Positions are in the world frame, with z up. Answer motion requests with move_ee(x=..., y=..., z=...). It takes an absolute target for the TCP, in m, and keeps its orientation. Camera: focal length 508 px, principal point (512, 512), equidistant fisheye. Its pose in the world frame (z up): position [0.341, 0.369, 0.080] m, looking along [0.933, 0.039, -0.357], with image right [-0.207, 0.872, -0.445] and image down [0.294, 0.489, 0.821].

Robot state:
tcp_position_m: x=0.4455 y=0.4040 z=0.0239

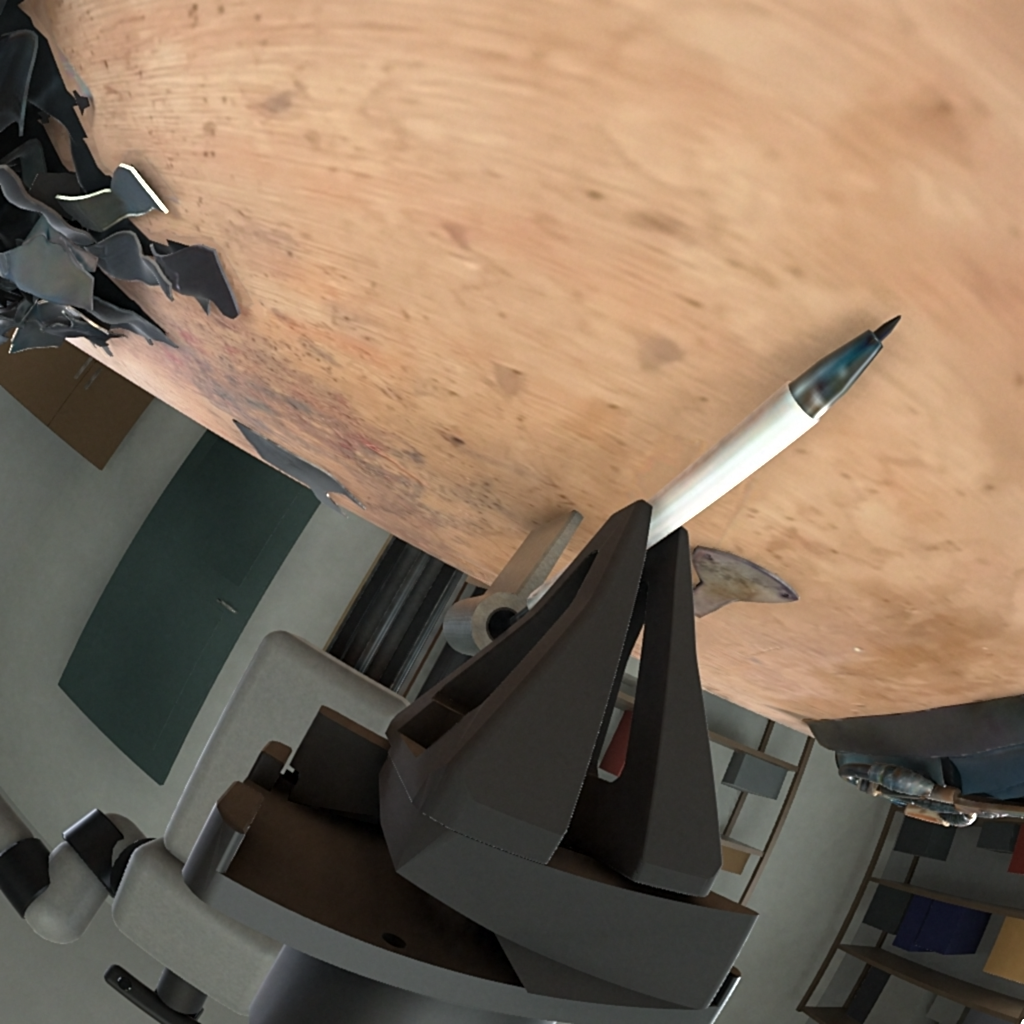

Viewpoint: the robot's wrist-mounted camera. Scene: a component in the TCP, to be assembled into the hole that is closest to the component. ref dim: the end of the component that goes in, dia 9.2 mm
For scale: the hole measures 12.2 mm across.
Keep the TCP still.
move_ee(x=0.4455, y=0.4040, z=0.0239)
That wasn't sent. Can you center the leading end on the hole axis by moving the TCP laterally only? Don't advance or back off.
move_ee(x=0.4452, y=0.4022, z=0.0263)
